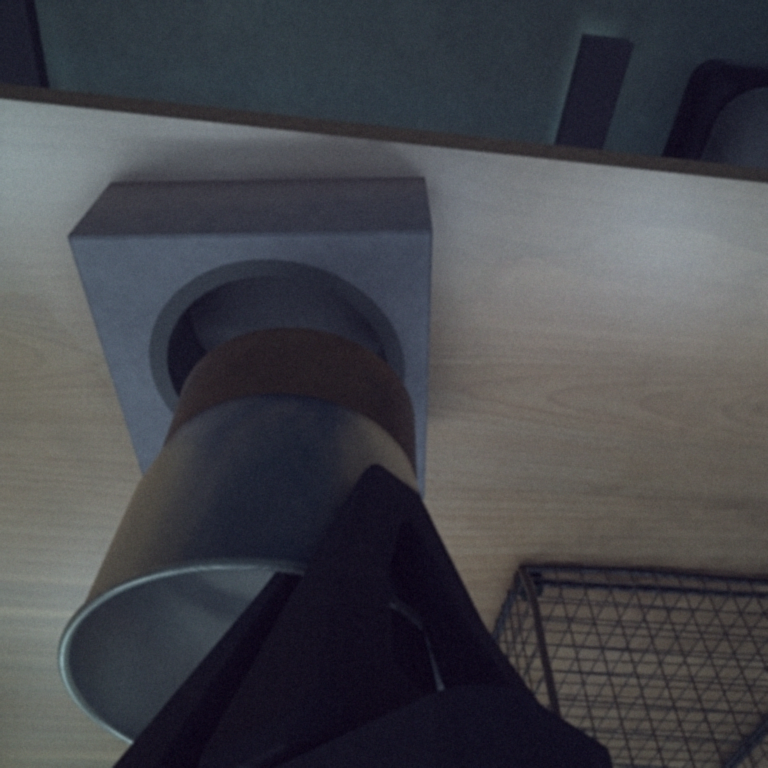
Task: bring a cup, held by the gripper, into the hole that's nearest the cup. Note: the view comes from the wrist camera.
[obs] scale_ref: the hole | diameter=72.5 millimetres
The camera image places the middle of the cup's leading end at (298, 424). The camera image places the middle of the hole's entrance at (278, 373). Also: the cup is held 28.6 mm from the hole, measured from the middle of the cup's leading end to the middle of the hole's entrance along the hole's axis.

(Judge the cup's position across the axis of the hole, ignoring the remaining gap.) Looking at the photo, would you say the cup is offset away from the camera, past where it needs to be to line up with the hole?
No
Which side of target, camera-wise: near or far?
Near.
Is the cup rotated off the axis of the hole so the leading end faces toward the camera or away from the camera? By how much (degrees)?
0°
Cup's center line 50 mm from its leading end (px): (278, 560)
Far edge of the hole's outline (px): (266, 452)
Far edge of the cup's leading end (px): (284, 503)
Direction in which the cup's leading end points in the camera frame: [0.00, -0.60, 0.80]
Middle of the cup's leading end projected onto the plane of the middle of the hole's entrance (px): (306, 367)
